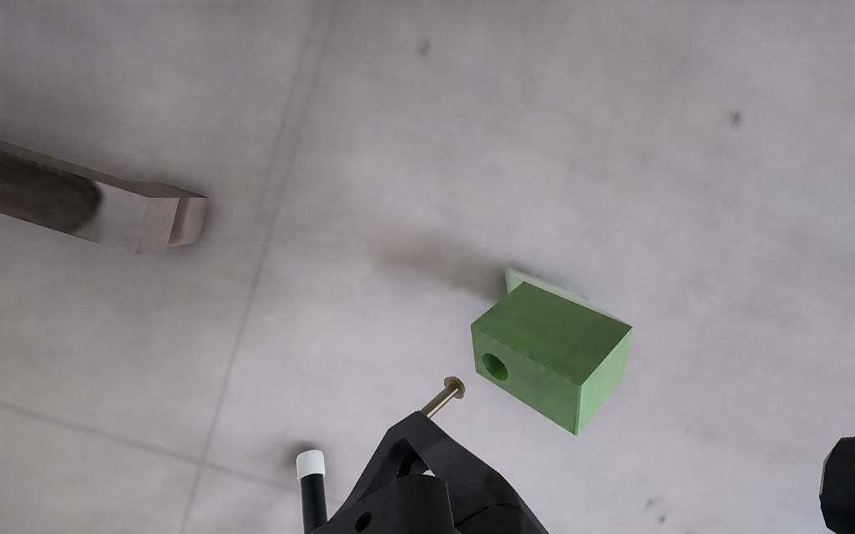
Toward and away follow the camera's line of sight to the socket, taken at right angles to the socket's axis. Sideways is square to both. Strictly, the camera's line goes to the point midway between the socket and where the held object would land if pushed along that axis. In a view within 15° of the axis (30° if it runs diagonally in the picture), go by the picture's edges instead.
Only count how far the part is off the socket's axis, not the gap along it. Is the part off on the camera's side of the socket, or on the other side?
the other side
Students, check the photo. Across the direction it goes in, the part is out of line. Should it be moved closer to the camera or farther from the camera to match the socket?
Closer
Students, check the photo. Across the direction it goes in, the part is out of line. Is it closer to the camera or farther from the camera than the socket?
Farther
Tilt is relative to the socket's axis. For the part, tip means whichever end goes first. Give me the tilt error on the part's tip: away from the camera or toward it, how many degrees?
Away from the camera, 8°
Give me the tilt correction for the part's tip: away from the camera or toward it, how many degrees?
Toward the camera, 8°
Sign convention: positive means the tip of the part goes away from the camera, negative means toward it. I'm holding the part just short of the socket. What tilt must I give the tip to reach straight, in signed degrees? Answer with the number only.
-8
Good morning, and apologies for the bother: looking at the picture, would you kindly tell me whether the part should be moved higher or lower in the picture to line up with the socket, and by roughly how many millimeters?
Lower, by 4.7 mm
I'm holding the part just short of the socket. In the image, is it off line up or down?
up
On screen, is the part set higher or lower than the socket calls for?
higher
